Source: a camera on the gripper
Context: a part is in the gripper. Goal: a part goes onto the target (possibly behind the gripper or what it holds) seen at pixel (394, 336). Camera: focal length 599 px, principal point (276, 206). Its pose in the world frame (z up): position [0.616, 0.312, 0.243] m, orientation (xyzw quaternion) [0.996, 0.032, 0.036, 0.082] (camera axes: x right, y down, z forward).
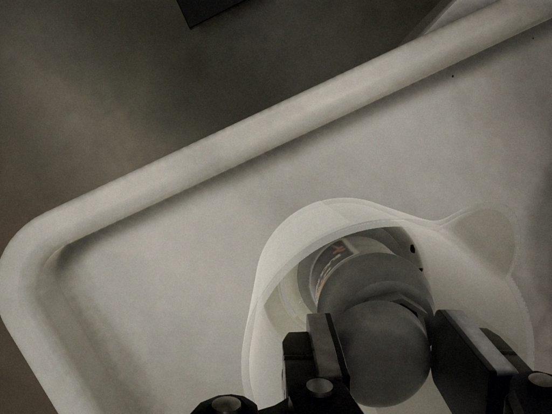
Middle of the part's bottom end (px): (375, 349)
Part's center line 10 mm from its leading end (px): (383, 366)
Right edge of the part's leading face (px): (427, 348)
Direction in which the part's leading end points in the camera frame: [-0.05, -0.21, 0.98]
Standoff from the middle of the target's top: 6.5 mm
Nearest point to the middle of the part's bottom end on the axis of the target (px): (400, 345)
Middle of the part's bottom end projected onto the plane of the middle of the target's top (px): (370, 340)
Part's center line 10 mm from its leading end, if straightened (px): (384, 364)
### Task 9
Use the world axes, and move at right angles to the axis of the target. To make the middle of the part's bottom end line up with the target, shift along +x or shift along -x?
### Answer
+x
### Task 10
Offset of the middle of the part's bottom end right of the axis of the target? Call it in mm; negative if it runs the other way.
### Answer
-7.0
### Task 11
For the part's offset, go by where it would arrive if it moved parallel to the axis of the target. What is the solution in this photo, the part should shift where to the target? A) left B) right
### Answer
B
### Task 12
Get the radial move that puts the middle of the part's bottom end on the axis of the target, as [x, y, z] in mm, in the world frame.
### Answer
[6.9, 1.5, 0.0]
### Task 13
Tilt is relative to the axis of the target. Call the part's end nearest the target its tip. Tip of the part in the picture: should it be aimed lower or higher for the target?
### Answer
lower
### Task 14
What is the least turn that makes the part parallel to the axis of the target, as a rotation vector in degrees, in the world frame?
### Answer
[-3, 1, 0]
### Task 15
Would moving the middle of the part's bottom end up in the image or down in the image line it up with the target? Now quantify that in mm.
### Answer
1.0 mm up
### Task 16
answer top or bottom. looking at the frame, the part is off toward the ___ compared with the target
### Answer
bottom
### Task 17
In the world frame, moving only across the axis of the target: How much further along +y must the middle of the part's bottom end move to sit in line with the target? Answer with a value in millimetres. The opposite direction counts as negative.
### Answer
+1.5
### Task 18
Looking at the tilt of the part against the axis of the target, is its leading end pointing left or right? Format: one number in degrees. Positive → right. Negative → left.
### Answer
+1
